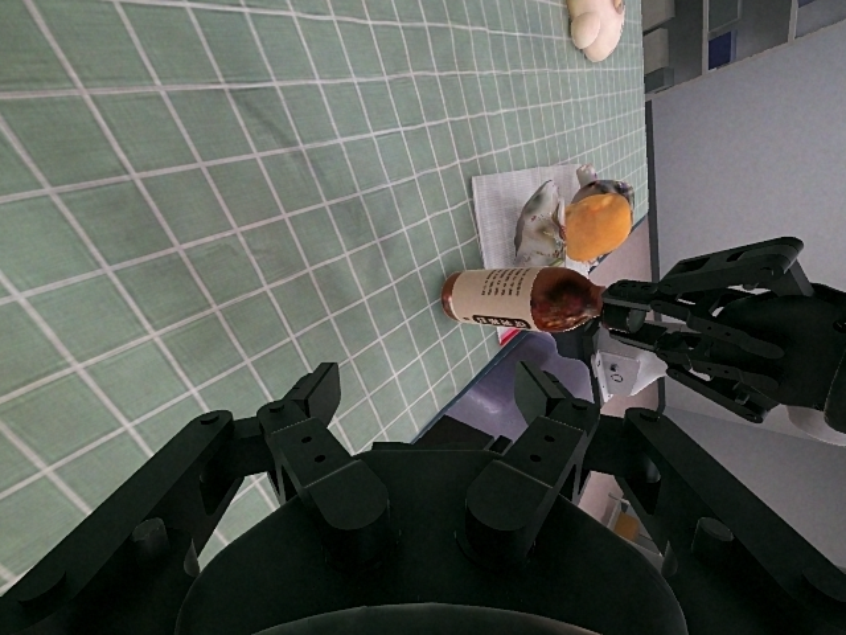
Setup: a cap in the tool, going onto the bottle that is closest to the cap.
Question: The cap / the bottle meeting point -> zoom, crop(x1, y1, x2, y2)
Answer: crop(510, 240, 650, 380)
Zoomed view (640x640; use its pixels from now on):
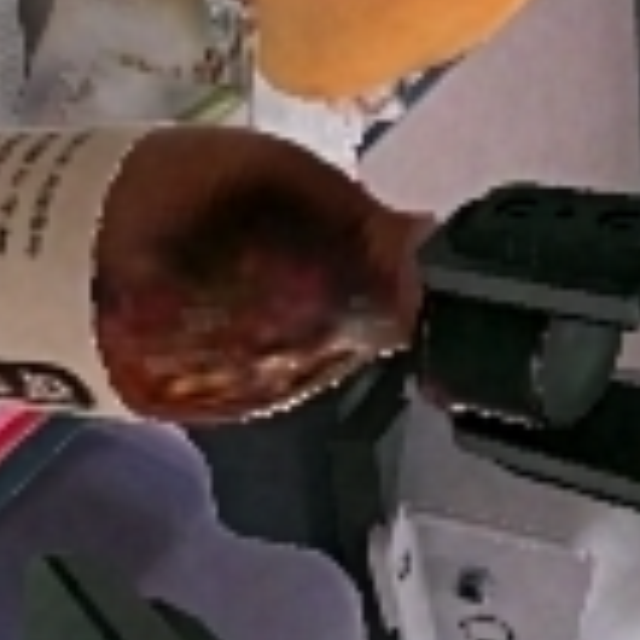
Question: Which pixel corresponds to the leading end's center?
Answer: (463, 326)
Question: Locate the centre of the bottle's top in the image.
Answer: (423, 282)
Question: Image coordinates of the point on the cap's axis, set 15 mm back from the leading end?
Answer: (546, 342)
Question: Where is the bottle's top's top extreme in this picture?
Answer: (429, 212)
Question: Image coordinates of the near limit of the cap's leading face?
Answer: (413, 322)
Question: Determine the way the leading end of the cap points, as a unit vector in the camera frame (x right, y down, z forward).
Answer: [-0.48, -0.21, 0.85]
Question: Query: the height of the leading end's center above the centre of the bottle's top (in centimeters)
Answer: 0.5
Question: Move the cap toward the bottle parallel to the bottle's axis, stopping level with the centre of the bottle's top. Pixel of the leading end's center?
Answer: (436, 324)
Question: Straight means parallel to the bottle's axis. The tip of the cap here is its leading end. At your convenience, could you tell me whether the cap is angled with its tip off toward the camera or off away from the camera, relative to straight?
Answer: Away
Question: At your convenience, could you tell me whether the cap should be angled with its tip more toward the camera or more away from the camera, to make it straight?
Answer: Toward
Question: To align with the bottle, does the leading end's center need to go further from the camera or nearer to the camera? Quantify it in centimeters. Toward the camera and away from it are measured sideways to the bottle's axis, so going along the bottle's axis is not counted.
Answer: Unclear from this view: probably between 2.0 cm nearer and 0.6 cm nearer. I'd look again from closer, or from another side.
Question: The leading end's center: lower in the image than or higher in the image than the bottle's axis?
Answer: lower
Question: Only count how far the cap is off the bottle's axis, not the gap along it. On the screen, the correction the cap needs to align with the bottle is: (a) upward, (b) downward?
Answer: (a) upward
